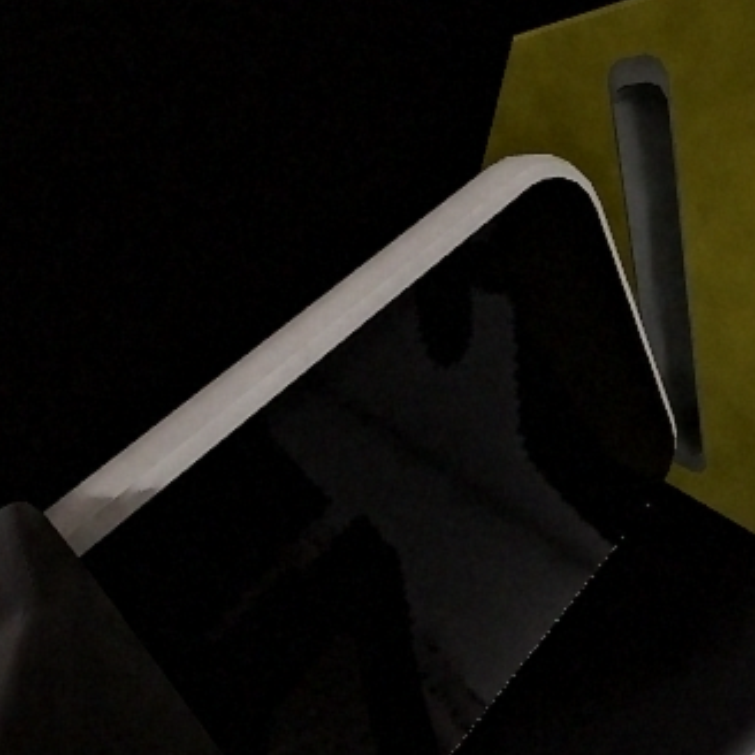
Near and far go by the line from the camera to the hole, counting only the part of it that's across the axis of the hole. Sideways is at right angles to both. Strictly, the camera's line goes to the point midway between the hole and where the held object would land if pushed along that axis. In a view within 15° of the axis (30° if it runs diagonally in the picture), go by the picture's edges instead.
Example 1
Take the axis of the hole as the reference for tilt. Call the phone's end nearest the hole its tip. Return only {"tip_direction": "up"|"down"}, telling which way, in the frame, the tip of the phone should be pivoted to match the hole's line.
{"tip_direction": "down"}

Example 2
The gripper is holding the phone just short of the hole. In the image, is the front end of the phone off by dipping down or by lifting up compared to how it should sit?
up
